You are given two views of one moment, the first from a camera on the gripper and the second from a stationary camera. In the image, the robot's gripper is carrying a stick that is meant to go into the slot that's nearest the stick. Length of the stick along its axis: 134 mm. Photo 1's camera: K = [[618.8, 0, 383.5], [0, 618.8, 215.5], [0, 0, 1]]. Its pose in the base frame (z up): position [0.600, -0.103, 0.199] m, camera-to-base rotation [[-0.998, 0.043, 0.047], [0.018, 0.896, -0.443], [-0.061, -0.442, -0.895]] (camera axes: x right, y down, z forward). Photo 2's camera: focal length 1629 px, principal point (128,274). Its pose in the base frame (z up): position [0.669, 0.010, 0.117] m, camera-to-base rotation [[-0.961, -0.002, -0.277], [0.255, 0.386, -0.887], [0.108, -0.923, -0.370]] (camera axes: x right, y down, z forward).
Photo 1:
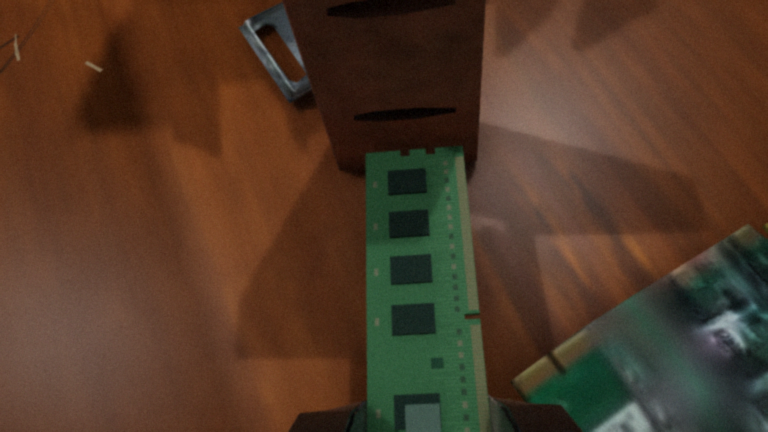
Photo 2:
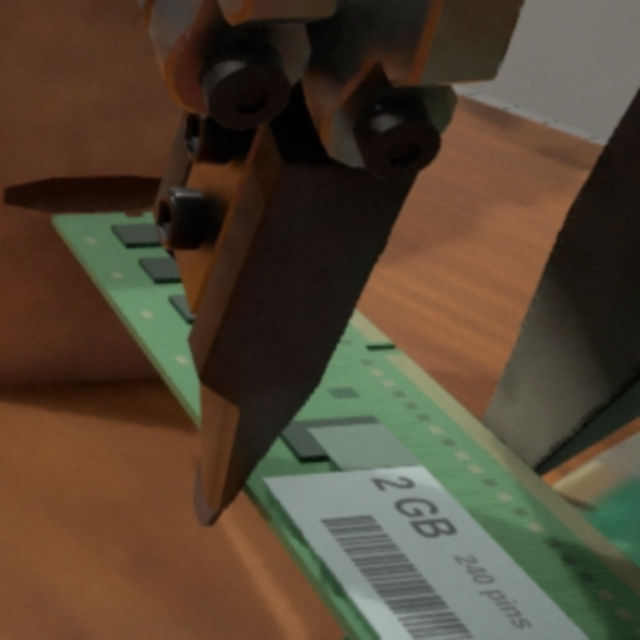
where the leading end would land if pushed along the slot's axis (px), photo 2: (124,181)
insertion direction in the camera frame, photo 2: [-0.25, -0.39, 0.89]
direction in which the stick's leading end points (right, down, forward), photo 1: [-0.01, -0.87, 0.49]
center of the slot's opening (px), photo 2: (108,193)
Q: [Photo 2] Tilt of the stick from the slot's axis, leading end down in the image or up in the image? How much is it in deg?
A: down, 3.2 deg
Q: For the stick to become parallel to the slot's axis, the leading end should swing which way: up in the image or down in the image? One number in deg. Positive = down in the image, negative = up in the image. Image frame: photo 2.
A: -3.2
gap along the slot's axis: 15.1 mm
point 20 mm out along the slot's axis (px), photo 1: (406,167)
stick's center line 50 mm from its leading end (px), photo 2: (260,341)
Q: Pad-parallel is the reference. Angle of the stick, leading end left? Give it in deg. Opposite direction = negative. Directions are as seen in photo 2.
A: -0.7
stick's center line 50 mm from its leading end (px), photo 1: (419,302)
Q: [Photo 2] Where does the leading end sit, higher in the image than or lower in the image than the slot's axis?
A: higher
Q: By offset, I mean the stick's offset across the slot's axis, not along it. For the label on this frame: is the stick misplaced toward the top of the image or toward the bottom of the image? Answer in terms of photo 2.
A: Top
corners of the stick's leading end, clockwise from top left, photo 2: (51,214), (246,208), (246,216), (51,222)
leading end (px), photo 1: (414,150)
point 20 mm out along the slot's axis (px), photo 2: (141,240)
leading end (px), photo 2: (150,215)
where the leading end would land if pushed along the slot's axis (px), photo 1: (412,110)
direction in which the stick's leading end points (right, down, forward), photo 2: [-0.25, -0.34, 0.91]
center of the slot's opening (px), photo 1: (404,114)
